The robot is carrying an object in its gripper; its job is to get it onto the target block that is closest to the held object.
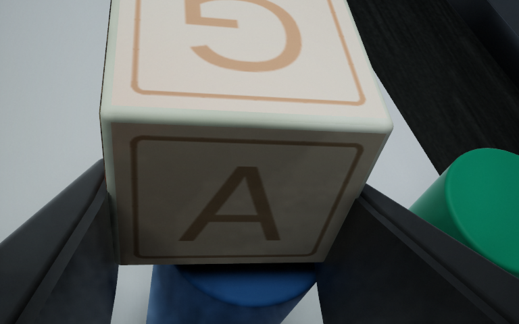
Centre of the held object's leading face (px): [217, 187]
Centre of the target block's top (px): [250, 217]
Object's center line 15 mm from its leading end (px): [232, 119]
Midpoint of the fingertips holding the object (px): [216, 182]
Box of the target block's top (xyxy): [159, 143, 336, 306]
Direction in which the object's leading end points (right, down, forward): [-0.18, 0.64, 0.75]
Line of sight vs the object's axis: 38 deg
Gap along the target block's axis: 3.6 mm
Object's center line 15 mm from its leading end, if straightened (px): [234, 130]
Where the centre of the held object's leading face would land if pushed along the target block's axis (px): [214, 198]

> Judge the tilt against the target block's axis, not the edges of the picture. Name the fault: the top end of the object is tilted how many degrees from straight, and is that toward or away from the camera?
7 degrees away from the camera

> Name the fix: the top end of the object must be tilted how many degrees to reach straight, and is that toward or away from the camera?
7 degrees toward the camera

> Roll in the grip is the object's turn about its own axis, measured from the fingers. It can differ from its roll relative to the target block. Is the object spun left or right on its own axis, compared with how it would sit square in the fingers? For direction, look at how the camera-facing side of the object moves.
Right

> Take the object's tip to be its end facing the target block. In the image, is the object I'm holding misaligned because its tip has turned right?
Yes

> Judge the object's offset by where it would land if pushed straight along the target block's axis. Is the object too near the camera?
No

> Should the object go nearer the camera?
Yes
